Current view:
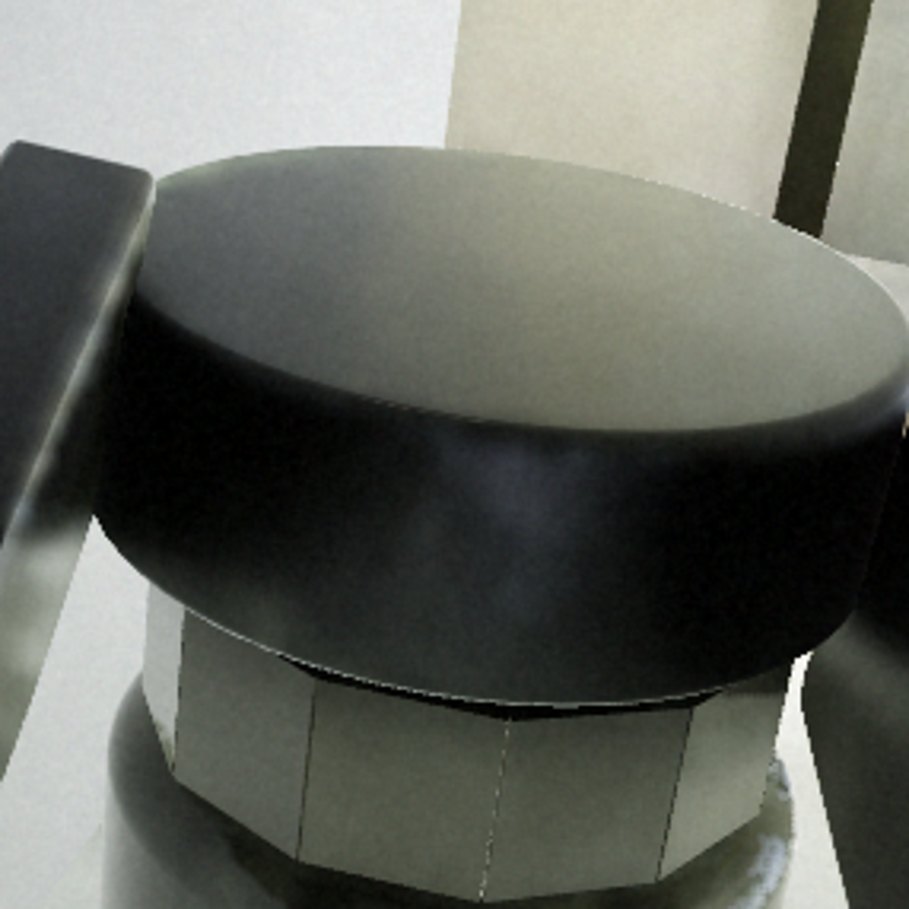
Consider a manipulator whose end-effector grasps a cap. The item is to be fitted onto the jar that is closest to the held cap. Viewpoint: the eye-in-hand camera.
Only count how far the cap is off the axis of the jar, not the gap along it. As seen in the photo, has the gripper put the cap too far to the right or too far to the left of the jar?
It has put it too far to the left.
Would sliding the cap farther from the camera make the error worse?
No
